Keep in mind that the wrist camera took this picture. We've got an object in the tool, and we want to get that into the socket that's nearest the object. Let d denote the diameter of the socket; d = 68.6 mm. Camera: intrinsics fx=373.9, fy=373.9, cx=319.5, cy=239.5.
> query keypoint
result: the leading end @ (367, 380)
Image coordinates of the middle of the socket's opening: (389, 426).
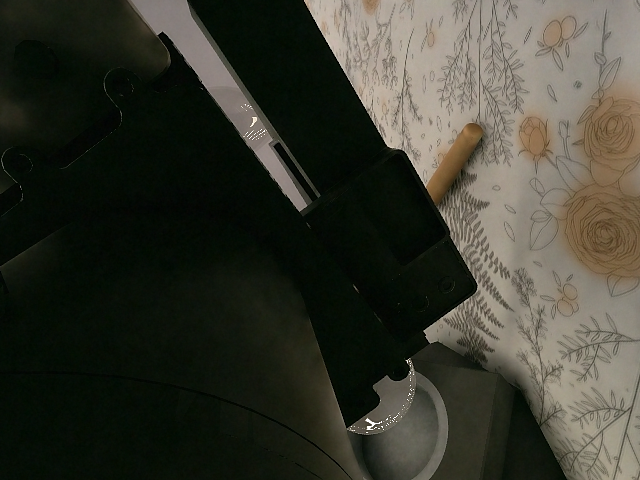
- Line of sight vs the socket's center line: 34.5°
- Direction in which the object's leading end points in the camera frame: [0.43, 0.53, 0.73]
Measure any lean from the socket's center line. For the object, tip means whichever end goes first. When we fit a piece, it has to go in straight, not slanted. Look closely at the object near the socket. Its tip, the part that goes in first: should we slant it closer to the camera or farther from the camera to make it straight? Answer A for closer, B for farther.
A
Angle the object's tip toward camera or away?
toward
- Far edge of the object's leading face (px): (332, 355)
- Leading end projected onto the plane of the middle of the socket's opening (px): (380, 391)
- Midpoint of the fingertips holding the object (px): (256, 272)
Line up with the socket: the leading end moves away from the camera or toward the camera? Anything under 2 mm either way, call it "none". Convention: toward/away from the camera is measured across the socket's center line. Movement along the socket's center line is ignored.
Toward
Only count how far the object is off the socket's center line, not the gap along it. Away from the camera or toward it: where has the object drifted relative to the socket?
Away from it
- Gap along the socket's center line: 18.3 mm
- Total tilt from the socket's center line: 16.6°
